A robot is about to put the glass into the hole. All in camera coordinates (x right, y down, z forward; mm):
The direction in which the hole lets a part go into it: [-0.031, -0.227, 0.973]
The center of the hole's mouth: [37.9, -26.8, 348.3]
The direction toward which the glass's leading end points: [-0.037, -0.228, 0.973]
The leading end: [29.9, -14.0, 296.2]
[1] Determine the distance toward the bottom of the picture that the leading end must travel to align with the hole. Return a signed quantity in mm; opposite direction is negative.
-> -0.6
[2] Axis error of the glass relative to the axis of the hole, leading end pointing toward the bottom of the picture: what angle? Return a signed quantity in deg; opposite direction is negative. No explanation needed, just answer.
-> 0
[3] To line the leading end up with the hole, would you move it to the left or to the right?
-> right
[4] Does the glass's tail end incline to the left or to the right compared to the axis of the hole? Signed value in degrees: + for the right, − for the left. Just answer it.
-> 0
